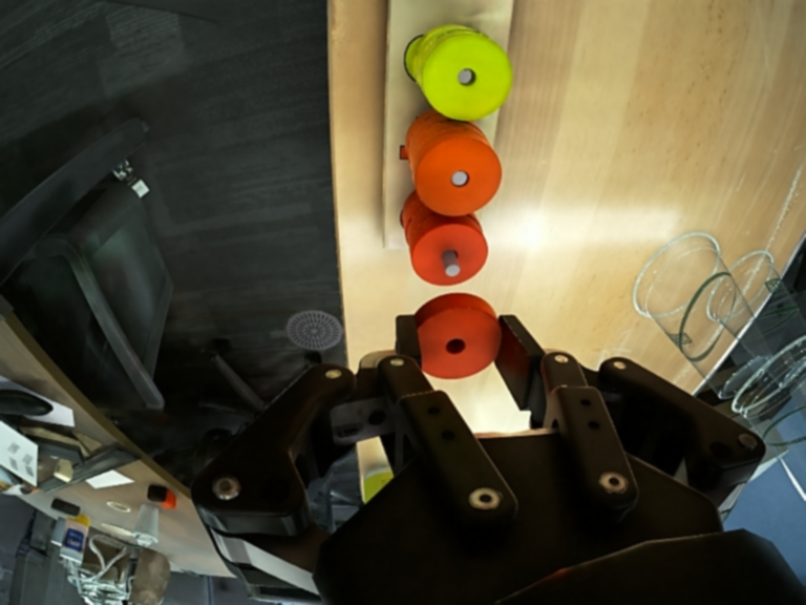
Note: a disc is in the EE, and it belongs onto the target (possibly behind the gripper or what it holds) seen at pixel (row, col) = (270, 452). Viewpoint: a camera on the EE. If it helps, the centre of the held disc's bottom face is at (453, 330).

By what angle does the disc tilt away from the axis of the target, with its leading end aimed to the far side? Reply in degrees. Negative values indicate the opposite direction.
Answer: +9.7
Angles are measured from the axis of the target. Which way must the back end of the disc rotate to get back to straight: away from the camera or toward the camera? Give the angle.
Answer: Away from the camera, 9.7°
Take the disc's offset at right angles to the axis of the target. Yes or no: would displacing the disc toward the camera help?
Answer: Yes
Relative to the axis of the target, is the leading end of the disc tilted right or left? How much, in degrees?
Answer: 0.1 degrees left
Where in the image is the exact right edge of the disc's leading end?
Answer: (497, 318)
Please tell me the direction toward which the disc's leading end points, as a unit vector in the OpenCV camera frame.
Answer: [-0.05, -0.56, 0.83]
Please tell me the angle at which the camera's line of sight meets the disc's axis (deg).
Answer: 39.4
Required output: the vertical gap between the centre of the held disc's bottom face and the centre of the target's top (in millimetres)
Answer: 29.8
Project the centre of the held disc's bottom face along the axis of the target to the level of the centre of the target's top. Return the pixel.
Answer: (441, 282)
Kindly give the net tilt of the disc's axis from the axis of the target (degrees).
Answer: 9.7
